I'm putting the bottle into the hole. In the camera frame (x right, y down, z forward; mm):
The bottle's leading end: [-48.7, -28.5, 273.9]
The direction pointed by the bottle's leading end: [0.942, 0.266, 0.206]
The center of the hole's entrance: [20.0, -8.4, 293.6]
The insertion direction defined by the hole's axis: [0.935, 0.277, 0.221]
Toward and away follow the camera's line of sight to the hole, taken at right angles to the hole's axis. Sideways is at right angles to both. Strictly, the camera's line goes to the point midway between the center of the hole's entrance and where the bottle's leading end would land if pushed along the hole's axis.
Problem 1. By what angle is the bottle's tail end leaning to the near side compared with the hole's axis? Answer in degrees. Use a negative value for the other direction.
-1
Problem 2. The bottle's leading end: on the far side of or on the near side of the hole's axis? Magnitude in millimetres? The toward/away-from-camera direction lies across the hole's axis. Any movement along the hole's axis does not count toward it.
3.3 mm to the near side
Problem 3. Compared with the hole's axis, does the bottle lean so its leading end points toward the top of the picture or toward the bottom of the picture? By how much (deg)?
1 degree up
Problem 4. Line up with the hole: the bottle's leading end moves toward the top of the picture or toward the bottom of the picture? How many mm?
0.0 mm
